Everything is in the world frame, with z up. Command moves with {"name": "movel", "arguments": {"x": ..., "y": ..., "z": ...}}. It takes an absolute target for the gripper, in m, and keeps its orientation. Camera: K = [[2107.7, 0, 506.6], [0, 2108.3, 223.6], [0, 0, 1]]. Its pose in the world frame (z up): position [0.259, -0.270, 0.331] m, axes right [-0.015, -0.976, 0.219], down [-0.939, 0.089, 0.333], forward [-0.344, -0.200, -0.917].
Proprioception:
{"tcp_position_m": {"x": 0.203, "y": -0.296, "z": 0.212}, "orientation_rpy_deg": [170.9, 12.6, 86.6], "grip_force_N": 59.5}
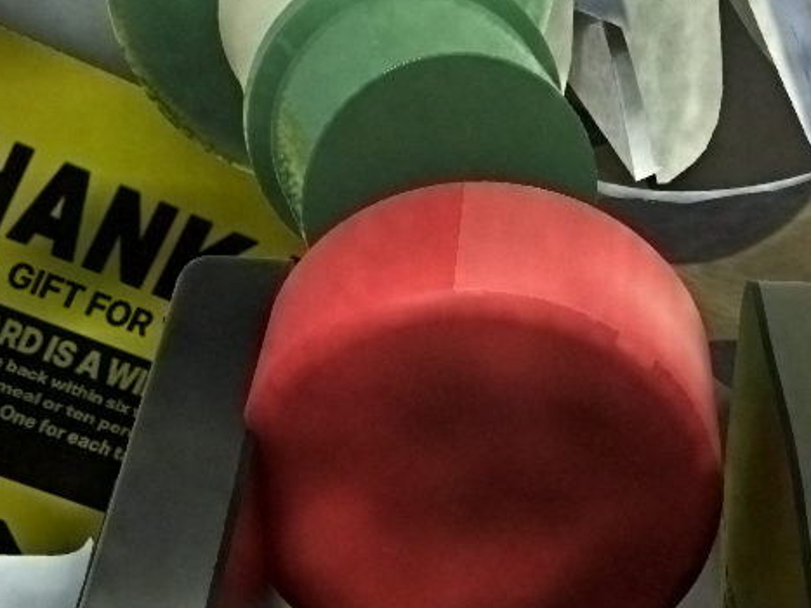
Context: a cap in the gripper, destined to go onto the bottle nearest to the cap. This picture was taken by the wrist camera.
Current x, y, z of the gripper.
{"x": 0.203, "y": -0.296, "z": 0.212}
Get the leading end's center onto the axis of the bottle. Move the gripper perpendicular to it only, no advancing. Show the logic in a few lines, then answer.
Now at {"x": 0.203, "y": -0.296, "z": 0.212}
Move by {"x": 0.002, "y": -0.003, "z": 0.000}
x: 0.203 + 0.002 = 0.205
y: -0.296 - 0.003 = -0.299
z: 0.212 + 0.000 = 0.212
=> {"name": "movel", "arguments": {"x": 0.205, "y": -0.299, "z": 0.212}}
